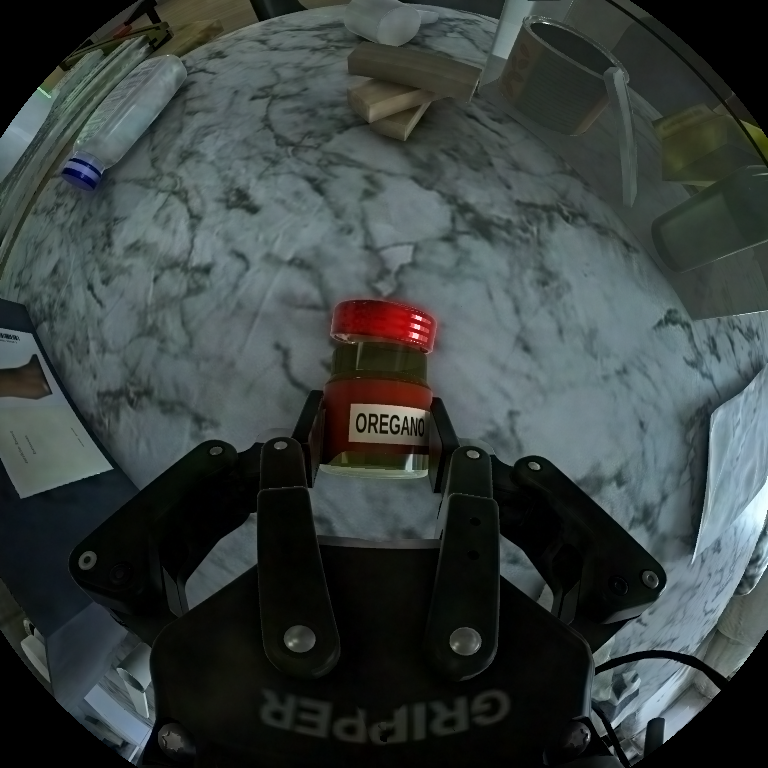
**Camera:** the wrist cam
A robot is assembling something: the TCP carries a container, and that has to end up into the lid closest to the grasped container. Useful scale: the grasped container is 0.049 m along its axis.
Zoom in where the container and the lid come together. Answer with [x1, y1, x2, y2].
[260, 270, 480, 490]
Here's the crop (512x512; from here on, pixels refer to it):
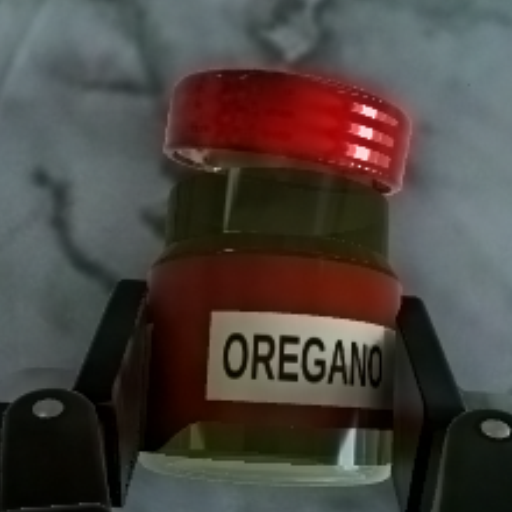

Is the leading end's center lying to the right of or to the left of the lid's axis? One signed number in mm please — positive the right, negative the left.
0

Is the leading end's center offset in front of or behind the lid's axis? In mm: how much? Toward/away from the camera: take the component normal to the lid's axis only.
Unclear from this view: somewhere between 10 mm in front and 4 mm behind. I'd look again from closer, or from another side.

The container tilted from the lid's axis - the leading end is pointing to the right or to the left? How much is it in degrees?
6° left

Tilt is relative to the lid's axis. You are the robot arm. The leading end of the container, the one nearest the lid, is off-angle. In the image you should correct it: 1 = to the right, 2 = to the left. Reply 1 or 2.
1

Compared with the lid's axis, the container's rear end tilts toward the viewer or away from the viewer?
Toward

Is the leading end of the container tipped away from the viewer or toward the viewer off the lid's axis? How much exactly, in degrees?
13° away

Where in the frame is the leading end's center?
(278, 205)

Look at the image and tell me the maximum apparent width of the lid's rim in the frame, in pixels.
224

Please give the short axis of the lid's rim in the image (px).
30

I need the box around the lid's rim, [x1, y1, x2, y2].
[171, 148, 392, 194]

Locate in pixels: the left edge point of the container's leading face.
(169, 199)

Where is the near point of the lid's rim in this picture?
(284, 155)

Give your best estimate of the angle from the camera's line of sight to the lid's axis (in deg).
82

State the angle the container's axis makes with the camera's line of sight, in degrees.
72

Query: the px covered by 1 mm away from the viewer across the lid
0.7

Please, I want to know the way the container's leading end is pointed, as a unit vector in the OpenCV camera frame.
[0.04, -0.97, 0.23]

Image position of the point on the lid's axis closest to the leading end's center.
(276, 204)

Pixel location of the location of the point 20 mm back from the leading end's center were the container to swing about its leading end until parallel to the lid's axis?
(261, 313)

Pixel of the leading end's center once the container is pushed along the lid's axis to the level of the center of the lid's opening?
(283, 174)
